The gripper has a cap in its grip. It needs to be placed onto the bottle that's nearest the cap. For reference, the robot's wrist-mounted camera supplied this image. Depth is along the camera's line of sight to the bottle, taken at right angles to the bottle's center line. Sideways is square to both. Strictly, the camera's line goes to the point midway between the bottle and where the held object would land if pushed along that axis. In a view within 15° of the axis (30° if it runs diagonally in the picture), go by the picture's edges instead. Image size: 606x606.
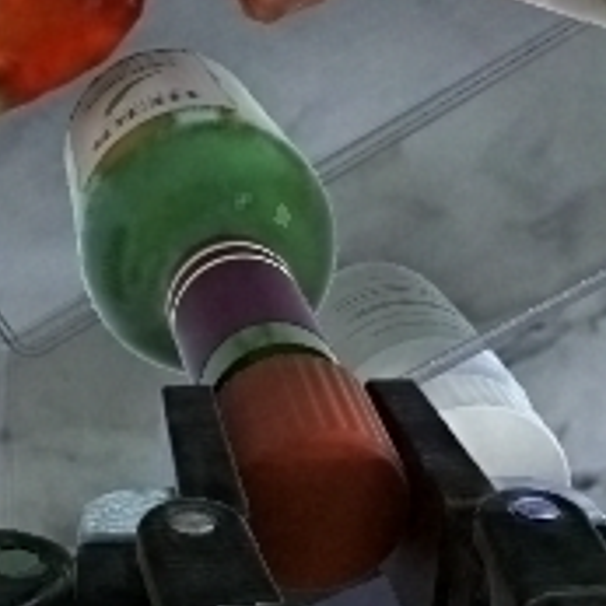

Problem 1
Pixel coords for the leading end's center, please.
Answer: (287, 431)
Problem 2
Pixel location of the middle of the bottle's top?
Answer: (279, 411)
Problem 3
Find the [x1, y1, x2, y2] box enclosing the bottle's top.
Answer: [206, 342, 352, 476]
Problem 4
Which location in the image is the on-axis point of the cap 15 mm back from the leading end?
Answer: (308, 489)
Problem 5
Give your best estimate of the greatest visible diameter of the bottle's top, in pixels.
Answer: 149
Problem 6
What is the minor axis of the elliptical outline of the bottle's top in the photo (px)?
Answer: 130
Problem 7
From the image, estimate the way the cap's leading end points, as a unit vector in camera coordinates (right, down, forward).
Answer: [-0.06, -0.47, 0.88]
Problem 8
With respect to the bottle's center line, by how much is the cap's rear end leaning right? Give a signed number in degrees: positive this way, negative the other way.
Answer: -2
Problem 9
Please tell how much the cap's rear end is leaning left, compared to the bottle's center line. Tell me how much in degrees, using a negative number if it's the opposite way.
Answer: 2
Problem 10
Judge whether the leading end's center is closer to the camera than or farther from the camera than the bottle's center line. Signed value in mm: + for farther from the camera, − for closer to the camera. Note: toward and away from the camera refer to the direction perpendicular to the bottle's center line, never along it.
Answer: 2.0
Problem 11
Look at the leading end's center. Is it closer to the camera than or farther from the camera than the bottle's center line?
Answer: Farther
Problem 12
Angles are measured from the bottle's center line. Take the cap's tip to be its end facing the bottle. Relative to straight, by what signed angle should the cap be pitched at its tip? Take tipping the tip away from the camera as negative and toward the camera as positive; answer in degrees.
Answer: -3°
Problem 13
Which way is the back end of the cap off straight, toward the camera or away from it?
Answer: Away from the camera, by 3°.
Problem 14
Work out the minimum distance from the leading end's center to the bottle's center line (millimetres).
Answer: 2.0
